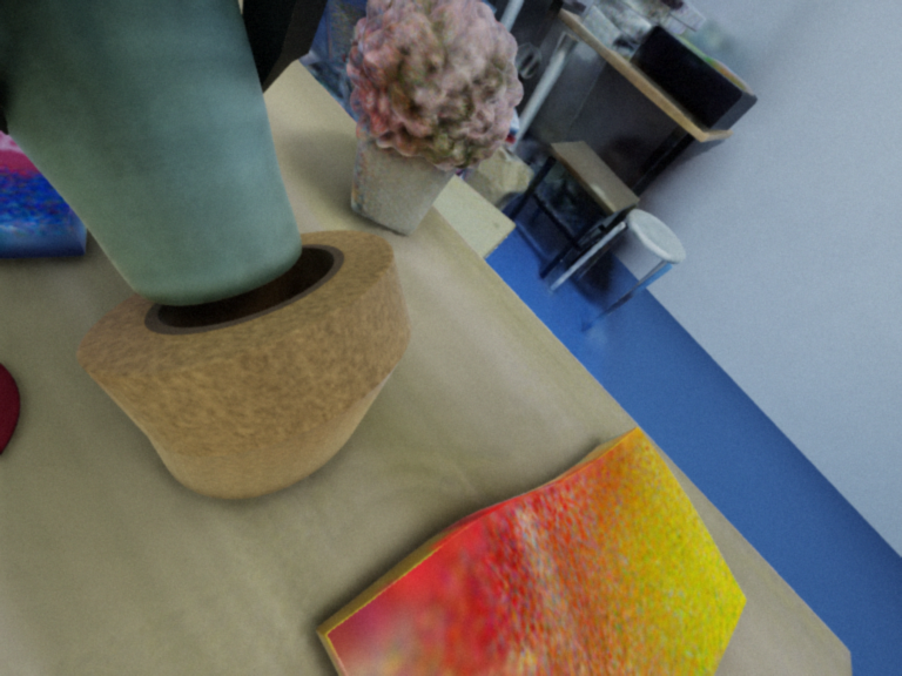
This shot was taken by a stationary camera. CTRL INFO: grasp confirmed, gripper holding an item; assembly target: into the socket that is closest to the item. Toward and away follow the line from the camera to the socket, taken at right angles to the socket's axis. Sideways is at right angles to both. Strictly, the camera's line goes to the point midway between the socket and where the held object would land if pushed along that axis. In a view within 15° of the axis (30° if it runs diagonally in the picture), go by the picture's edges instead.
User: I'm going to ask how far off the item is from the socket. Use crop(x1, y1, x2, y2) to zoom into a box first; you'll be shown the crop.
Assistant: crop(30, 0, 520, 490)
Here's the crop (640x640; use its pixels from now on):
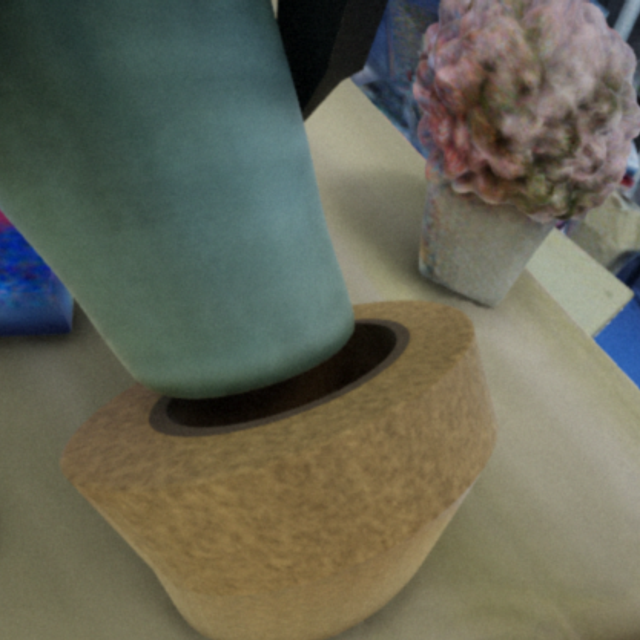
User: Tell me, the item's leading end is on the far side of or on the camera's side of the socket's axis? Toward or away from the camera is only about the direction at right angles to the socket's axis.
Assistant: Far side
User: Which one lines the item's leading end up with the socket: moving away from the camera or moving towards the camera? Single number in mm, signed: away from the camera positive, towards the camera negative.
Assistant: -15.7
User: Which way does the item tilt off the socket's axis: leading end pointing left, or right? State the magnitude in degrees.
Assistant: 2.4° left
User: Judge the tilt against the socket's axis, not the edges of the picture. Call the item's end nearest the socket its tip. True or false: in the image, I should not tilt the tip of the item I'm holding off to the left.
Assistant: True
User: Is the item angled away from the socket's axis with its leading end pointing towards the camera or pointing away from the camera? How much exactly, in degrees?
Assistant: 3.4° away
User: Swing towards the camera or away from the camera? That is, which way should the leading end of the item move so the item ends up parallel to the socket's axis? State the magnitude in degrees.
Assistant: 3.4° towards
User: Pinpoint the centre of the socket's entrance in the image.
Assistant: [289, 366]
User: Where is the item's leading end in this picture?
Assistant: [259, 352]
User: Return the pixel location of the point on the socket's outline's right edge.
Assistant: [392, 329]
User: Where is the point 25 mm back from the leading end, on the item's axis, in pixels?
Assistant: [222, 278]
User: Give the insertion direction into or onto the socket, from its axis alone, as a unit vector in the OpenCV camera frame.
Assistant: [0.16, 0.81, 0.56]
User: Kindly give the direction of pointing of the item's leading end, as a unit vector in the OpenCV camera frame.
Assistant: [0.09, 0.80, 0.59]
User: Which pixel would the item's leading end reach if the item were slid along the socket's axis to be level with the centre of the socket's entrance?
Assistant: [263, 360]
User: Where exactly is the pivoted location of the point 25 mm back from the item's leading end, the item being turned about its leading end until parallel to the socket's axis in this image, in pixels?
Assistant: [218, 278]
